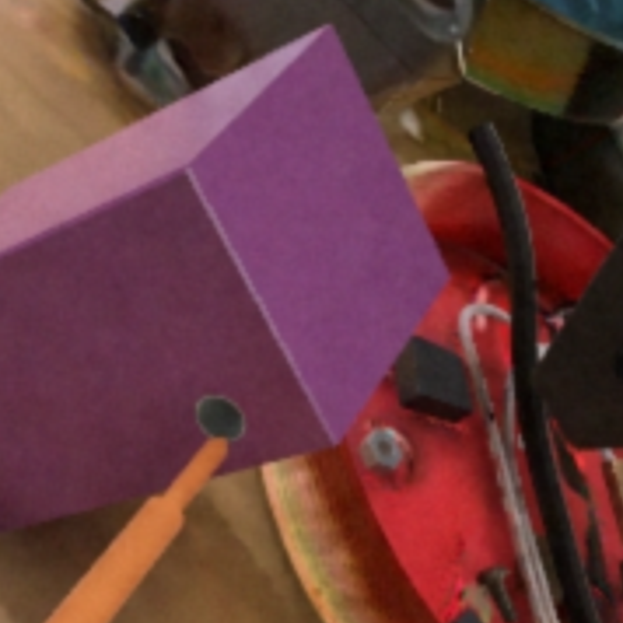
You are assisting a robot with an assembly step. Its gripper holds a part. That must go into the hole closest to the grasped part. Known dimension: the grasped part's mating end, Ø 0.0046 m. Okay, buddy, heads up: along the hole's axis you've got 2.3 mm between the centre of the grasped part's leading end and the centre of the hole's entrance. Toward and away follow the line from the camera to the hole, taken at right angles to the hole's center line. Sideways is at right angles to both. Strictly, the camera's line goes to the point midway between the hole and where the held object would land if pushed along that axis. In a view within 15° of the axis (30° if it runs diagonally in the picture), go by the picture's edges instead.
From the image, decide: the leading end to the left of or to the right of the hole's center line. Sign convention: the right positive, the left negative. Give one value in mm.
1.7

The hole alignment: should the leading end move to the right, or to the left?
Left

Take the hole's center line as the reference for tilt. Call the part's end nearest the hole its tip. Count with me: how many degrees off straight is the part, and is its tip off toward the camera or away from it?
3 degrees, away from the camera.

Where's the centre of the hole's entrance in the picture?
(220, 418)

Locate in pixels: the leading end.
(223, 439)

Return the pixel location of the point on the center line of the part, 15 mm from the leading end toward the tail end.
(163, 514)

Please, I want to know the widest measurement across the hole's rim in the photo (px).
51

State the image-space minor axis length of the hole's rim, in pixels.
38

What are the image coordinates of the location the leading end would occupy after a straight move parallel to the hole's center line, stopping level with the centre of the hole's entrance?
(232, 428)

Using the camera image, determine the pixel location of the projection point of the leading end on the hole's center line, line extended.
(211, 430)

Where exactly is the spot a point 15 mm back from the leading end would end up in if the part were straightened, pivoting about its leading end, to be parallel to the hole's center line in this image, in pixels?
(162, 519)
